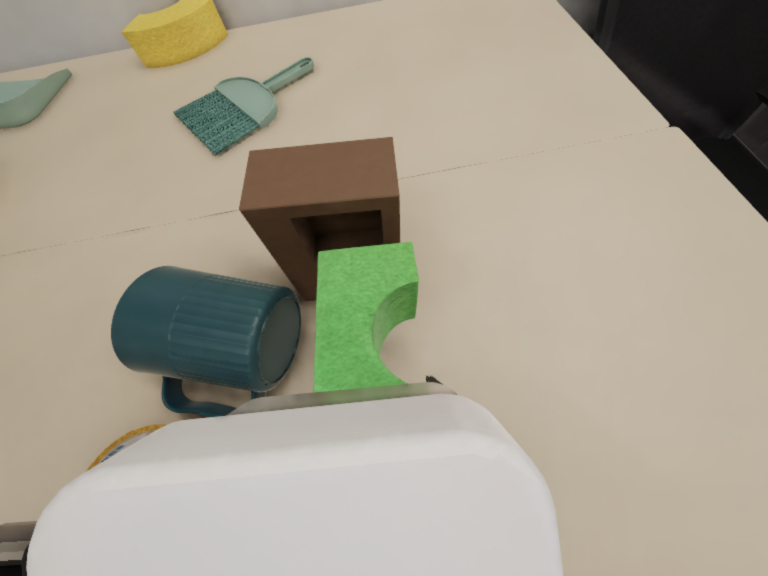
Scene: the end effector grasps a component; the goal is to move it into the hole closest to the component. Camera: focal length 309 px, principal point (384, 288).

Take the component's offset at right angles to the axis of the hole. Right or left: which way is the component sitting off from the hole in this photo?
right

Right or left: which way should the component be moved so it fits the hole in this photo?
left

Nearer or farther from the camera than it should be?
nearer

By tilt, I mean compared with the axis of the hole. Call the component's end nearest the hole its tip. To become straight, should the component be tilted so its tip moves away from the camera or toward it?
It should be tilted so its tip moves toward the camera.

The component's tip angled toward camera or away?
away

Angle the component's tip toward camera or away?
toward
